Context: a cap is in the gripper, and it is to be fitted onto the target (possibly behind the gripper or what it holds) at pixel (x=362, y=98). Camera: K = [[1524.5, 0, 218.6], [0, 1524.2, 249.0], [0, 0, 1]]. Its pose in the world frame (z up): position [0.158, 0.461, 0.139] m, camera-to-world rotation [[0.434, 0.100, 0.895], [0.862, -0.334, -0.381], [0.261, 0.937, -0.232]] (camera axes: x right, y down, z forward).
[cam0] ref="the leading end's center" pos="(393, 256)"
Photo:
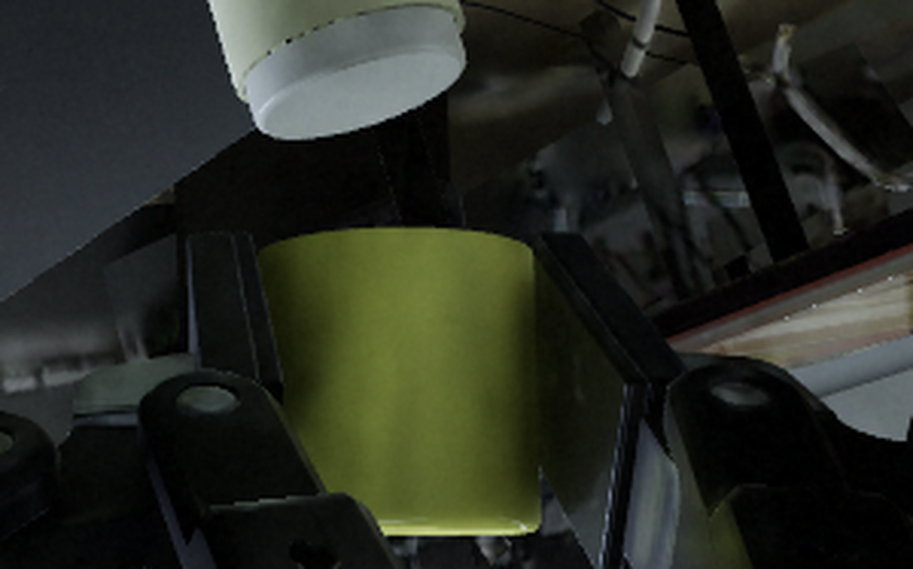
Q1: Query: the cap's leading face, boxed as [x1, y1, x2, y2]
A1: [255, 226, 532, 282]
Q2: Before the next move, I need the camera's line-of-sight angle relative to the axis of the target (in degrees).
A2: 73 degrees
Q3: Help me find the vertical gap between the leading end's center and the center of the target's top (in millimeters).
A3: 19 mm
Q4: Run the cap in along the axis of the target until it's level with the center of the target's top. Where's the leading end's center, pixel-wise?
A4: (345, 102)
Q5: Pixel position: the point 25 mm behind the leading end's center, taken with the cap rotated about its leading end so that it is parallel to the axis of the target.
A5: (460, 477)
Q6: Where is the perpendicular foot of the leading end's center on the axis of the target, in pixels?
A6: (410, 252)
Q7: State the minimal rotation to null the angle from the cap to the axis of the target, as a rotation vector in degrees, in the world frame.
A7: [-15, 5, 0]
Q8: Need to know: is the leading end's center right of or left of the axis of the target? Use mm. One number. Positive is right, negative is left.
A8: -2
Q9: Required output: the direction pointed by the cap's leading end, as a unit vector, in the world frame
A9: [0.09, 0.26, -0.96]
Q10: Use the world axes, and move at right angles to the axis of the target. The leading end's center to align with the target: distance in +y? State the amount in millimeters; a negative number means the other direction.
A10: +2
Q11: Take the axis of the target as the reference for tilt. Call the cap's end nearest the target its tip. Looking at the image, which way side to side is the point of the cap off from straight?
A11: Right
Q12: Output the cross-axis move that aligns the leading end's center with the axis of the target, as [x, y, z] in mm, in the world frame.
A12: [1.0, 1.7, 0.0]
